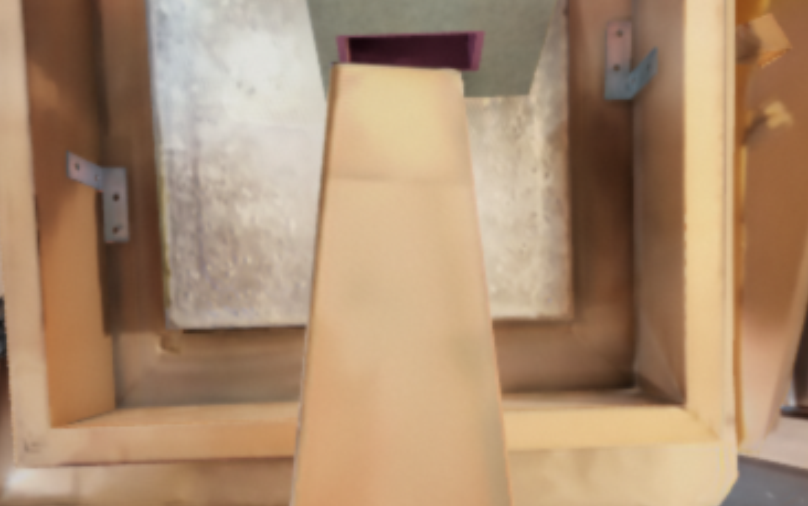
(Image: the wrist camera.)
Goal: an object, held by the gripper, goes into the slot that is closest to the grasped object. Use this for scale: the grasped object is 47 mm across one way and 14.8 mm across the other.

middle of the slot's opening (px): [410, 54]
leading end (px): [395, 84]
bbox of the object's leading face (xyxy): [330, 59, 460, 106]
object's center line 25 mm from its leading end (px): [396, 124]
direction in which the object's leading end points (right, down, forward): [-0.03, -0.84, 0.54]
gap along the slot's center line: 12 mm
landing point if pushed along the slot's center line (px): [393, 58]
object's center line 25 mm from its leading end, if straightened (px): [397, 139]
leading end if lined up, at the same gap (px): [411, 79]
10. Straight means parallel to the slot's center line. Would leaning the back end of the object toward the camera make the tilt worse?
Yes
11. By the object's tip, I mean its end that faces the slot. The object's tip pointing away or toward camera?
away
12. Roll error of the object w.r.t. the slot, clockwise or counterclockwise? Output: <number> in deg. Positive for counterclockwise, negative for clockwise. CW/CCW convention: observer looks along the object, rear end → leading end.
-5
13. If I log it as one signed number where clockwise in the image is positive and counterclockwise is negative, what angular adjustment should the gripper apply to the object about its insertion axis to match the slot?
-5°
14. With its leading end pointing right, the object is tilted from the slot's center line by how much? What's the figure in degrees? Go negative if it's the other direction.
0
